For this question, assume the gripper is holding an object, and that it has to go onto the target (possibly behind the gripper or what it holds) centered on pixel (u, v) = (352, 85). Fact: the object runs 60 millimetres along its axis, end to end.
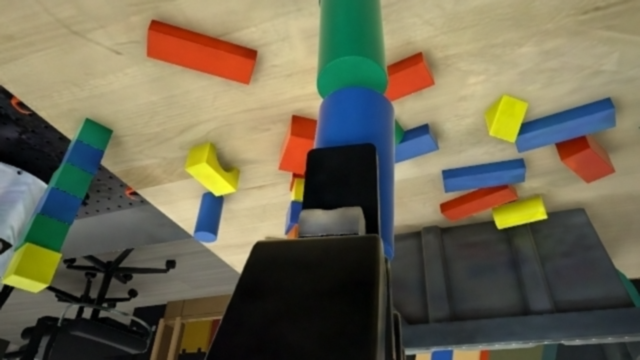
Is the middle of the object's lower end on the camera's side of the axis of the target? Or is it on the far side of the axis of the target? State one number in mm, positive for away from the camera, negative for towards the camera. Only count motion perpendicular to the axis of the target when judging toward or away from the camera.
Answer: -1

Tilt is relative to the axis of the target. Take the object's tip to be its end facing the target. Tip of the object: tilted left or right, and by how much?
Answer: Right by 4°
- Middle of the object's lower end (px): (356, 113)
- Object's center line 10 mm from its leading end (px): (355, 133)
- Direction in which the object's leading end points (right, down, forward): [0.10, -0.82, 0.56]

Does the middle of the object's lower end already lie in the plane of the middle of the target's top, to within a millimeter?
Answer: No
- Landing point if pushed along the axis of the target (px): (356, 84)
